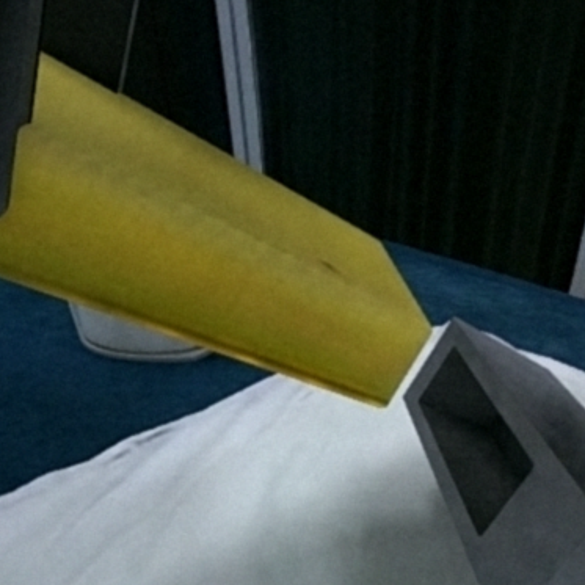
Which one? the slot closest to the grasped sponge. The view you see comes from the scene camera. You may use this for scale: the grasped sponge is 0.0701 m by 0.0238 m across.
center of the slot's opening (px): (464, 427)
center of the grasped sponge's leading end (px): (383, 313)
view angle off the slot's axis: 58°
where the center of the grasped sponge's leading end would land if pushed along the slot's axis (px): (475, 360)
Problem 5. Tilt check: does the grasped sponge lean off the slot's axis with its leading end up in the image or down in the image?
up
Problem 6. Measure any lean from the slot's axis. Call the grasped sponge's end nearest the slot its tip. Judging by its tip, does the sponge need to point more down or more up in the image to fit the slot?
down
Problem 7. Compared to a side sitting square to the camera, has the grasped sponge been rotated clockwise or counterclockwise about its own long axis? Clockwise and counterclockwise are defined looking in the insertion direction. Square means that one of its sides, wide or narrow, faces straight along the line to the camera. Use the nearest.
clockwise
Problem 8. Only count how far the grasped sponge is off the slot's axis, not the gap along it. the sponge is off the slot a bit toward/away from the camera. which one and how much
away, 11 mm
